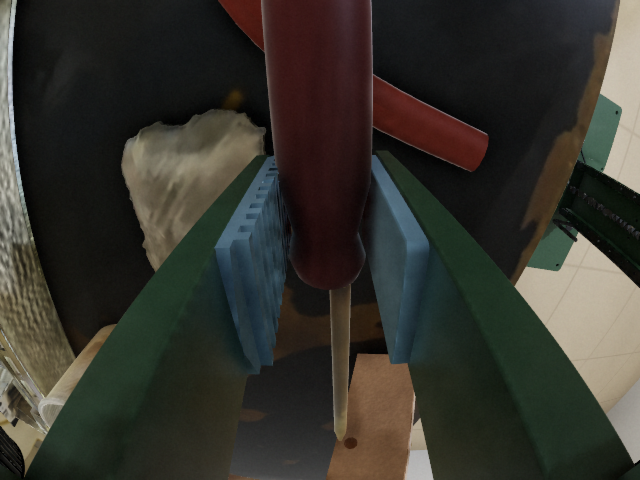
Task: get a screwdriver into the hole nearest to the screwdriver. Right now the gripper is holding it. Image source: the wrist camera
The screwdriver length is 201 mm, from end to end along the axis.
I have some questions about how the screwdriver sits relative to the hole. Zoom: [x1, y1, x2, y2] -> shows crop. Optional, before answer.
[310, 380, 410, 480]
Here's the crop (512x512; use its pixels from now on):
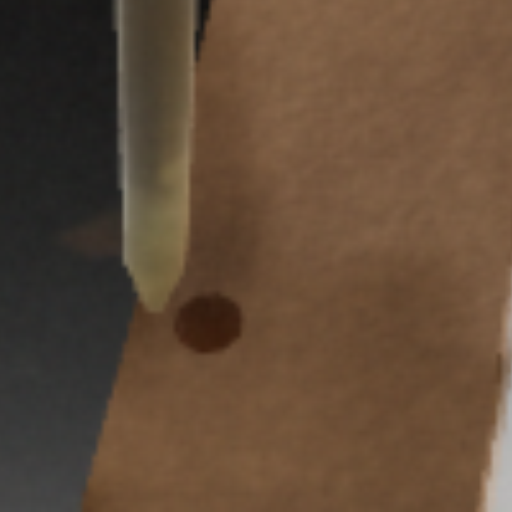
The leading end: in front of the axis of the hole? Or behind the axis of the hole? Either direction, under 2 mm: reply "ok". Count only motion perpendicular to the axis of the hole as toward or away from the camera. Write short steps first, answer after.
Leading end at (155, 304), hole at (208, 323)
Gap along the axis ≈ 5.4 mm
Pushed straight in, it lands at (162, 325)
Its miss has a component of 12.2 px away from the viewer
Scale that way ≈ 8.04 px/mm
Offset = 12.2 / 8.04 = 1.5 mm
Final answer: ok
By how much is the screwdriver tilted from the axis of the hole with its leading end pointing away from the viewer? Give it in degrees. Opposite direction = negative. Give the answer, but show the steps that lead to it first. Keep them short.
Leading end at (155, 304)
50 mm back along its center line: (150, 73)
If it were straight, that would be at (61, 48)
The difference has a component of 46.1 px toward the viewer
At about 9.81 px/mm, that's 46.1 / 9.81 = 4.7 mm
Its tail end leans asin(4.7 / 50) = 5° that way, so its leading end points away from the viewer
Final answer: 5
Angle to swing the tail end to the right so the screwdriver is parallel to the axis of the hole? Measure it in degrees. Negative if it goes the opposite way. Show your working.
Leading end at (155, 304)
50 mm back along its center line: (150, 73)
If it were straight, that would be at (61, 48)
The difference has a component of 76.6 px to the right
At about 12.42 px/mm, that's 76.6 / 12.42 = 6.2 mm
Its tail end leans asin(6.2 / 50) = 7° that way, so its leading end points to the left
Final answer: -7
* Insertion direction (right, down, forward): [0.20, 0.86, 0.48]
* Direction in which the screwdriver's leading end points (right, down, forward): [0.05, 0.84, 0.54]
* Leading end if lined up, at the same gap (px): (202, 302)
